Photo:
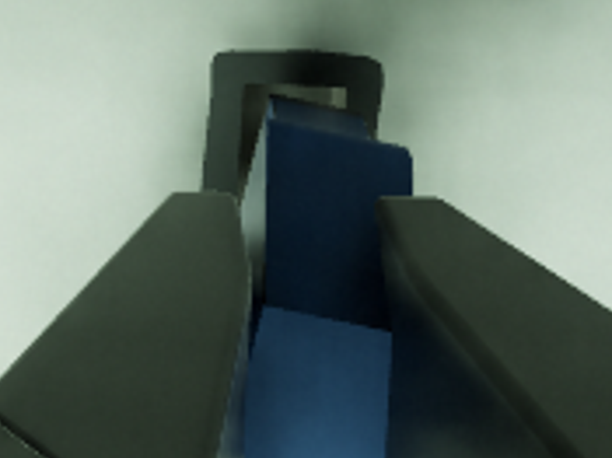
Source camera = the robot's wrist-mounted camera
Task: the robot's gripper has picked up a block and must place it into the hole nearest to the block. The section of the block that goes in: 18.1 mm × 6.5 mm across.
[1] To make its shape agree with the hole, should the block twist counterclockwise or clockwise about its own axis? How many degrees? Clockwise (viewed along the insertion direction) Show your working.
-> Across its leading end, its midline runs from (239, 213) to (329, 232)
Matched to the hole, that would run from (238, 220) to (330, 225)
So it's rolled about 9° clockwise
Answer: Counterclockwise, 9°
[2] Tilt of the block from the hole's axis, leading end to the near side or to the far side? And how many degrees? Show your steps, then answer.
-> If it were straight, the block would be seen about 19° from end-on
It's seen about 23° from end-on
Its back end leans 23 - 19 = 4° to the far side, so its leading end points to the near side
Answer: Near side, 4°
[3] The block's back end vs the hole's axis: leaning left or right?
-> Left
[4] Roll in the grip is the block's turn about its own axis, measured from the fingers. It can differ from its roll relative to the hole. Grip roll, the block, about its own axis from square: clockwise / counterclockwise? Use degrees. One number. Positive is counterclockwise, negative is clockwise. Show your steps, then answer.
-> Across its leading end, its midline runs from (239, 213) to (329, 232)
Square in the fingers, that would run from (238, 221) to (330, 223)
So it's rolled about 12° clockwise
Answer: -12
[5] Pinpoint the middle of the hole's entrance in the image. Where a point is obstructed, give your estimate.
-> (286, 217)
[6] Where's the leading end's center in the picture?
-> (284, 222)
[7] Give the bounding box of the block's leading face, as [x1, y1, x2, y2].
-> [209, 92, 361, 348]
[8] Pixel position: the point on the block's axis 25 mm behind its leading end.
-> (318, 392)
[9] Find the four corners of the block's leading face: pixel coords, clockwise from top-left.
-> (269, 92), (361, 112), (298, 348), (209, 329)
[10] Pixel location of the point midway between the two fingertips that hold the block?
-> (283, 275)
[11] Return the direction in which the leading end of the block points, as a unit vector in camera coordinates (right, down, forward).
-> [0.02, -0.23, 0.97]
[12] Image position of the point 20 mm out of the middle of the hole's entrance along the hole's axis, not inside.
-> (318, 320)
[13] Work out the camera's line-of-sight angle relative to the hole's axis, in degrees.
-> 18°
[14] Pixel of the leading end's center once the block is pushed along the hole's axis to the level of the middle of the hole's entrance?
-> (282, 217)
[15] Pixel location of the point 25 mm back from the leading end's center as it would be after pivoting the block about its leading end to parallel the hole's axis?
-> (325, 360)
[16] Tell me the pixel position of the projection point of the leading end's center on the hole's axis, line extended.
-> (288, 222)
